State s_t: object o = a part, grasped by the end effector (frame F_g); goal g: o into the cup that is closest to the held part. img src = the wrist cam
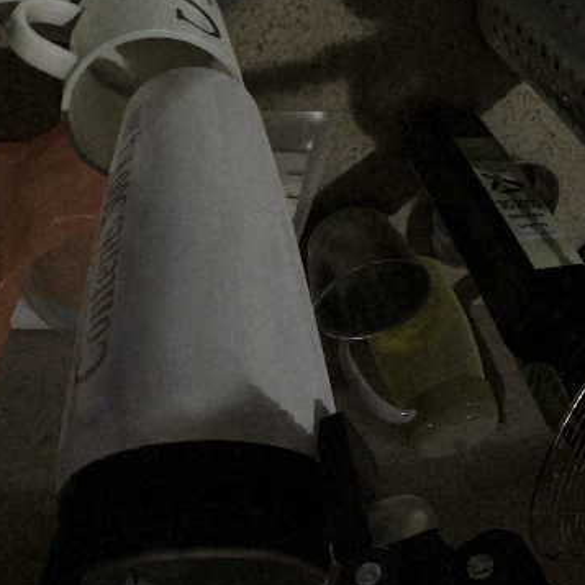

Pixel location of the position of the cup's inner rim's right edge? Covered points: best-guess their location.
(240, 104)
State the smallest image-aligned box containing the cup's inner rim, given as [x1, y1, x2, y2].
[68, 37, 239, 181]
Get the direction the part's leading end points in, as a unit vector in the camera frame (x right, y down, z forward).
[-0.01, -0.55, 0.83]
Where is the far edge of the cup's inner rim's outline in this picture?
(164, 181)
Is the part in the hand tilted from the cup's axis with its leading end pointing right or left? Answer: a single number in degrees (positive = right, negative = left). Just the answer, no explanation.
4
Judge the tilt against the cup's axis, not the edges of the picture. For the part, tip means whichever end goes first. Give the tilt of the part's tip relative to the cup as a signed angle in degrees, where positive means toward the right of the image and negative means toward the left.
+4°
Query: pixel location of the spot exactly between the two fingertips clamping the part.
(206, 470)
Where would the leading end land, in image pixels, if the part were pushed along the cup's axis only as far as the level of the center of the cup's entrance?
(190, 123)
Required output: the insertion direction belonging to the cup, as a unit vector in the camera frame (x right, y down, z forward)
[-0.10, -0.66, 0.75]
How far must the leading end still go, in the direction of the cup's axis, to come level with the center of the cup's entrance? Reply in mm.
8.1 mm
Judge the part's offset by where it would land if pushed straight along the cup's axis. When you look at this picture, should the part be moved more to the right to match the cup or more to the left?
left
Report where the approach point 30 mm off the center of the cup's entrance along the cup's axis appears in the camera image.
(157, 151)
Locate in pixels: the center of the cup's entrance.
(154, 115)
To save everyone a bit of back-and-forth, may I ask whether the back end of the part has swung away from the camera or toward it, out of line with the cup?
Toward
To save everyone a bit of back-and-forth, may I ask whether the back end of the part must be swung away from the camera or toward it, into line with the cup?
Away
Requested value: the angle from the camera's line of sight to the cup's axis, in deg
33°
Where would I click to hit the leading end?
(192, 132)
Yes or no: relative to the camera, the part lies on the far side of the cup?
Yes
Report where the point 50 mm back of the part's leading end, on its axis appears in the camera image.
(193, 186)
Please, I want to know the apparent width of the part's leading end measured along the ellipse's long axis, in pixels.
140 px
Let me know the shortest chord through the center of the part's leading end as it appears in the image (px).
124 px
